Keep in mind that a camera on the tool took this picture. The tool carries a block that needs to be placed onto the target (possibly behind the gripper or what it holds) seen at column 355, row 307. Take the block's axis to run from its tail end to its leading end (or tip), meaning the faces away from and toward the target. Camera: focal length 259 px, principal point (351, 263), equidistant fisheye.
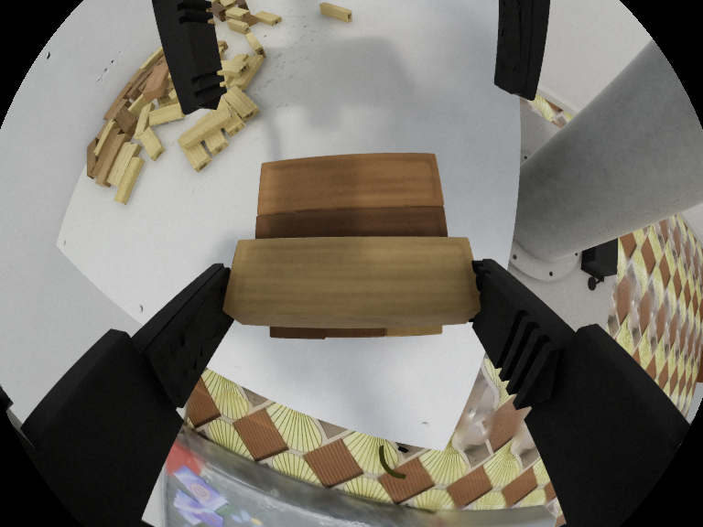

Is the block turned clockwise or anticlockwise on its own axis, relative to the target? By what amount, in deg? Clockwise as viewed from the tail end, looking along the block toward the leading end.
1° clockwise

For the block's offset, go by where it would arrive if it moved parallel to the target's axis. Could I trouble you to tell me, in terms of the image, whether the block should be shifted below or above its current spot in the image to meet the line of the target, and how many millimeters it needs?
Below, 4.5 mm

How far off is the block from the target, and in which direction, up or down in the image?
4.5 mm up

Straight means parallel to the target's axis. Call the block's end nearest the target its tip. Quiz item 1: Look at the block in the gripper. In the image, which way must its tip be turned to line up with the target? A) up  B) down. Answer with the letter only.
A

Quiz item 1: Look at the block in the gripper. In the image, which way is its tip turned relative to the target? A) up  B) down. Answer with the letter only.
B

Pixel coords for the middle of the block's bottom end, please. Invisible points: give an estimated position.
(353, 292)

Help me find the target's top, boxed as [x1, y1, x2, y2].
[323, 274, 386, 338]

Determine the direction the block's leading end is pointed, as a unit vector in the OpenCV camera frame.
[0.03, 0.48, 0.88]

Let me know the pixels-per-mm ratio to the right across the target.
2.7

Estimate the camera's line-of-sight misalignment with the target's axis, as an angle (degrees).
2

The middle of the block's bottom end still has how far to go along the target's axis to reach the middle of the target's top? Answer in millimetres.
Can't tell exactly when looking along the axis: roughly 16 to 27 mm. A look from the side would help.

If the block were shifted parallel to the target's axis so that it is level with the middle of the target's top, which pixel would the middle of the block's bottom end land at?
(354, 294)

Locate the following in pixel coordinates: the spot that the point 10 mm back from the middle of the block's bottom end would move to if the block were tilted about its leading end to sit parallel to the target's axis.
(351, 290)
